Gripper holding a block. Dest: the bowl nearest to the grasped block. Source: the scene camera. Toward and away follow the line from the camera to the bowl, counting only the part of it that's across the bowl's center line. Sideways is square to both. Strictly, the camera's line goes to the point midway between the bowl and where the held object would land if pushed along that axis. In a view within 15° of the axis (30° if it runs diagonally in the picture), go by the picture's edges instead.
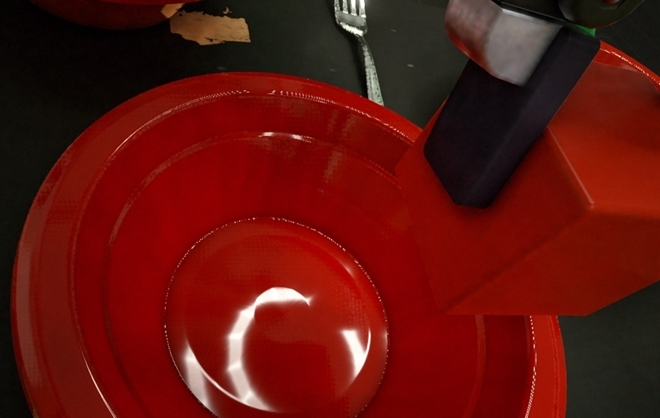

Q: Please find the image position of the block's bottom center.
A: (485, 239)

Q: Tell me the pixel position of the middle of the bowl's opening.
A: (327, 254)

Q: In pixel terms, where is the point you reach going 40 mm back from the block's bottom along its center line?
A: (602, 143)

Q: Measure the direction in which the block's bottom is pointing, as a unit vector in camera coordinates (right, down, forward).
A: [-0.30, 0.56, 0.77]

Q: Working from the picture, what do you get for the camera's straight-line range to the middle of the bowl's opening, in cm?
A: 15.1 cm

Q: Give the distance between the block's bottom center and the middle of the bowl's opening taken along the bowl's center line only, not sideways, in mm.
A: 31.0 mm

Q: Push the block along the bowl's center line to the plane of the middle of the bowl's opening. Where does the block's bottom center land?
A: (426, 287)

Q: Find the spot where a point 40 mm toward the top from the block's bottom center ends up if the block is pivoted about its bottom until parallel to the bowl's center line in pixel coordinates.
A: (602, 143)

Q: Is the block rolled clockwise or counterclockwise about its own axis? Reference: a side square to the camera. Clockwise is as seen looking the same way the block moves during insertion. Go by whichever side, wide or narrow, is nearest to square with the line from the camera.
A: clockwise

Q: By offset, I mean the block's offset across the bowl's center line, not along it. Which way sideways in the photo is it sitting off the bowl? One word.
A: right

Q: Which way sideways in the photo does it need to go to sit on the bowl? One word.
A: left

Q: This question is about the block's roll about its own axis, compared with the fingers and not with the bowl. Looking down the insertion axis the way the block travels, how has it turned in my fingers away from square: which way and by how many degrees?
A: Counterclockwise, 3 degrees

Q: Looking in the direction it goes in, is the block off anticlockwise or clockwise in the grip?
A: anticlockwise
